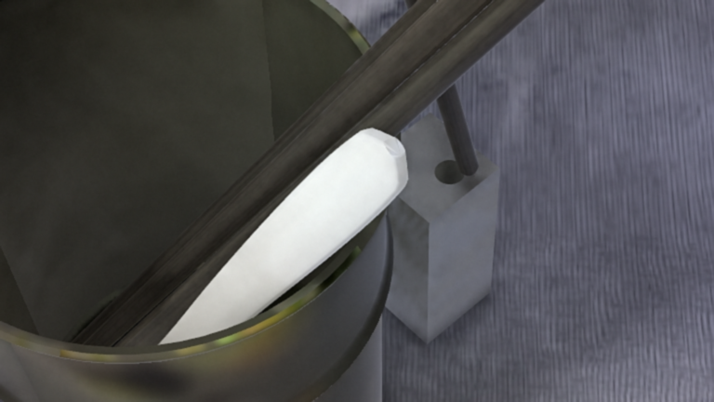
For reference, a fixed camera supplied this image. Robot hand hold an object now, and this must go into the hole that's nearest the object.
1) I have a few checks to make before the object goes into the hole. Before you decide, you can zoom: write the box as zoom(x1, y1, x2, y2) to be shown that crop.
zoom(410, 110, 530, 230)
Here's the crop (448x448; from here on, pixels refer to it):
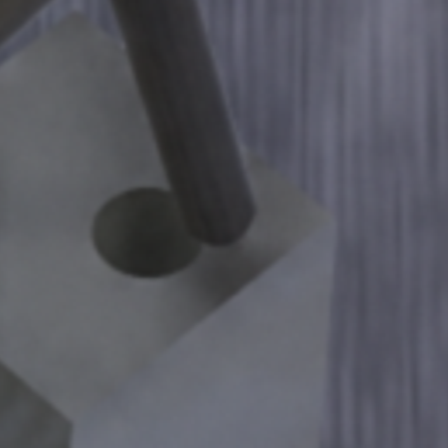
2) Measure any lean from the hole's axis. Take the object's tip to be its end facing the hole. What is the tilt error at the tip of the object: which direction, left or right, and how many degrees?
Right, 12°
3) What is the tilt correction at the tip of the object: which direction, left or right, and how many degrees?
Left, 12°
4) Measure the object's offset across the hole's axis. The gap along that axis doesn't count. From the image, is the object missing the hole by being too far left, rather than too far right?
No
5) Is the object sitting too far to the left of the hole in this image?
No
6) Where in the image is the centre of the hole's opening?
[148, 232]
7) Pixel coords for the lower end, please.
[222, 225]
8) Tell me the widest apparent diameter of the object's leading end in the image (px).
79 px
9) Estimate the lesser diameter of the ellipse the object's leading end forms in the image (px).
62 px
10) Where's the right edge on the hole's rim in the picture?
[205, 235]
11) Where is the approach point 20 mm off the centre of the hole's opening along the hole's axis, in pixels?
[155, 11]
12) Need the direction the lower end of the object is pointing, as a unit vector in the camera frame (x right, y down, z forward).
[0.23, 0.56, 0.79]
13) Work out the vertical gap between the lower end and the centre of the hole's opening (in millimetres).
1.0 mm
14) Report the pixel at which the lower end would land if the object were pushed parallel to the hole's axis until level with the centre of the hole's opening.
[222, 236]
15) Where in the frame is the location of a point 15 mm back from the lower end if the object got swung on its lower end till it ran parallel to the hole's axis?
[231, 60]
